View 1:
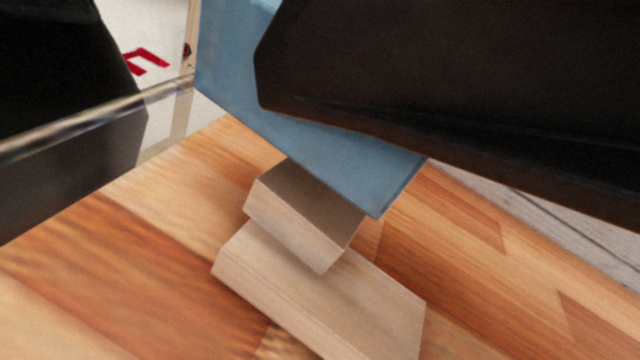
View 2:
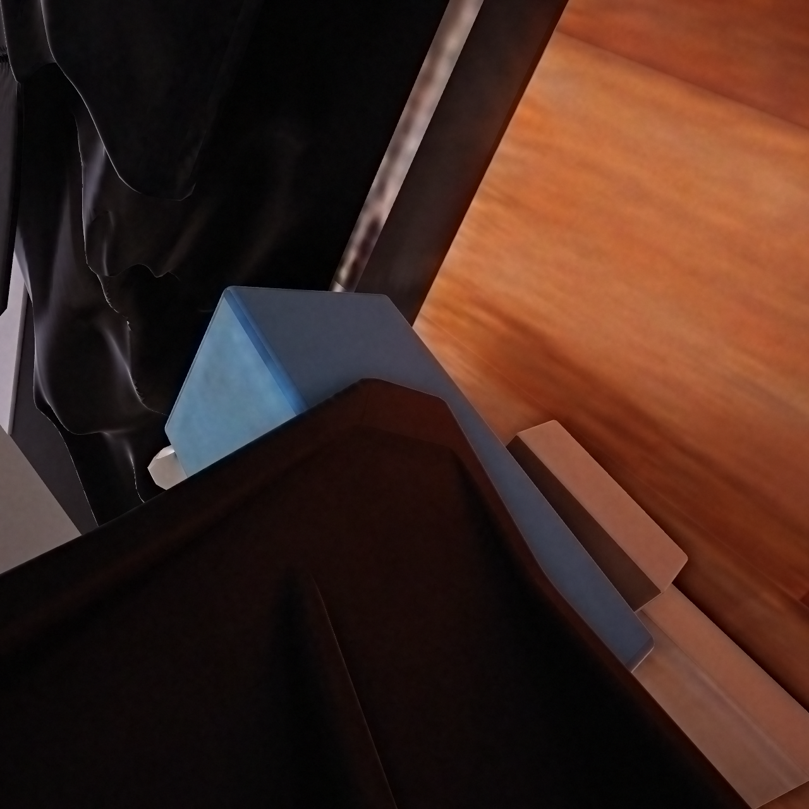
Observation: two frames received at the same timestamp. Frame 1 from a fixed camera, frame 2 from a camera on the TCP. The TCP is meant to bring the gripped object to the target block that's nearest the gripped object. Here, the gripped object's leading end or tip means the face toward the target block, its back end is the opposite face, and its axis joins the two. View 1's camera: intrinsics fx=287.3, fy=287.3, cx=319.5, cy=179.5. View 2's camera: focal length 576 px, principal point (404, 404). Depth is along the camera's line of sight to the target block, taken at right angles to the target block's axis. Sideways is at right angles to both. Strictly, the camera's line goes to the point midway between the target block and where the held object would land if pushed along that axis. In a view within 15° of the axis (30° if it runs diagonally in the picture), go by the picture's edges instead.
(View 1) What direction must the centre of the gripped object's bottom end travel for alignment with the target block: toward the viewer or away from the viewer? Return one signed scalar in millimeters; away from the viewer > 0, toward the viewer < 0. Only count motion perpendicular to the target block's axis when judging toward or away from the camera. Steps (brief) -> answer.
View 1: leading end at (306, 133), target block at (324, 187)
View 2: leading end at (447, 498), target block at (523, 563)
Let g be the gap along the axis, d the offset away from view 1's camera, and s the offset to the right in view 1
s ≈ -12.6 mm
In view 1 it looks 9.8 mm out along the axis: 0.77 g + 0.63 d + 0.06 s = 9.8
In view 2 it looks 3.2 mm out along the axis: 0.58 g - 0.78 d - 0.23 s = 3.2
Solving: g = 8.7 mm, d = 6.1 mm
Answer: -6.1
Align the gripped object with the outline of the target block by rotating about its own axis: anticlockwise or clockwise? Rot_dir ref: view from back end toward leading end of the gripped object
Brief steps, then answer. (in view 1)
Across its leading end, its midline runs from (229, 79) to (395, 196)
Matched to the target block, that would run from (226, 80) to (396, 193)
So it's rolled about 2° clockwise
Answer: anticlockwise
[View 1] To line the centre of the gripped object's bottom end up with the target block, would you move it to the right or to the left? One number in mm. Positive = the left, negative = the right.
-12.6
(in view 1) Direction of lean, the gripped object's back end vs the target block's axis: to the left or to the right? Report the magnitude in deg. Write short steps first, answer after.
Leading end at (306, 133)
10 mm back along its center line: (318, 103)
If it were straight, that would be at (320, 105)
The difference has a component of 3.0 px to the left
At about 3.79 px/mm, that's 3.0 / 3.79 = 0.8 mm
Its back end leans asin(0.8 / 10) = 5° that way, so its leading end points to the right
Answer: left, 5°
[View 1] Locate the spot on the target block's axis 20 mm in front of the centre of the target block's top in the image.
(359, 135)
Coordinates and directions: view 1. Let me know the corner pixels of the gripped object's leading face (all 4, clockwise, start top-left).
(191, 88), (259, 72), (409, 174), (376, 224)
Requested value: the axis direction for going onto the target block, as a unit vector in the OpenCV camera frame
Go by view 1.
[-0.42, 0.66, 0.63]
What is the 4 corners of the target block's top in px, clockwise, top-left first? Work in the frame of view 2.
(515, 429), (668, 594), (530, 691), (415, 541)
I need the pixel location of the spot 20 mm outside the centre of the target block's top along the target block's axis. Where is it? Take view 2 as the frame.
(450, 617)
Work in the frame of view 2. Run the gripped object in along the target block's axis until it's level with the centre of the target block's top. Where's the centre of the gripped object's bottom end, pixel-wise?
(478, 484)
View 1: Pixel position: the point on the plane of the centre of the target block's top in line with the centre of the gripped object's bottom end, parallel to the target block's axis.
(295, 155)
